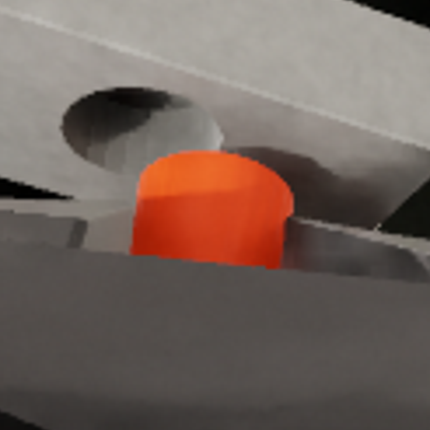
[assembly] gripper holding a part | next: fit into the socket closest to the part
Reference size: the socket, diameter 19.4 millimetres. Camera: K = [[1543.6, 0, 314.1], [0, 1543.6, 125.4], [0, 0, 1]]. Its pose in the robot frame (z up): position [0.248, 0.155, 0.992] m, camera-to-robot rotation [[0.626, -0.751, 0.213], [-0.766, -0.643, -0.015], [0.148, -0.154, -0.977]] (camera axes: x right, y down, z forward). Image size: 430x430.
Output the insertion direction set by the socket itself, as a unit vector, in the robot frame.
[0.77, 0.49, -0.42]

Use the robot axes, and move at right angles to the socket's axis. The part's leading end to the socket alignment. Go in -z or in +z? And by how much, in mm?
2.0 mm +z

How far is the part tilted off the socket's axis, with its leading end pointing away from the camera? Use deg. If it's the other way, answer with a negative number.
1

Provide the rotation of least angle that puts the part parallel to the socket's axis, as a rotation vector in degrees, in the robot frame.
[1, 0, 3]

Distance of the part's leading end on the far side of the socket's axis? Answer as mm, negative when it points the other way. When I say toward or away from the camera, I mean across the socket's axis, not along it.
2.7

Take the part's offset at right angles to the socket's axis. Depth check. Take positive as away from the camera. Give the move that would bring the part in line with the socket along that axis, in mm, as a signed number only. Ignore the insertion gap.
-2.7

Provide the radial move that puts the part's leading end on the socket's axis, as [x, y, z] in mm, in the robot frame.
[-4.5, 8.7, 2.0]

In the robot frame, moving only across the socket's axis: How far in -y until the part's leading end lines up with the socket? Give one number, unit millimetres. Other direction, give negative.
-8.7
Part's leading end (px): [215, 195]
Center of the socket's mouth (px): [141, 134]
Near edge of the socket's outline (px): [144, 87]
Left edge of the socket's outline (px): [59, 125]
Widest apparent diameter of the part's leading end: 155 px
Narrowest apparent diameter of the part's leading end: 83 px
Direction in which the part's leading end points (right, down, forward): [0.10, -0.81, 0.57]
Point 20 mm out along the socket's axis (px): [121, 282]
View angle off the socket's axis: 57 degrees

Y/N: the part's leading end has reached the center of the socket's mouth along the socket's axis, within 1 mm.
No
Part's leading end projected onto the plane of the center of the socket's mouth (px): [219, 155]
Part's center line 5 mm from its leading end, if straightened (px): [212, 231]
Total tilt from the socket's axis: 3 degrees
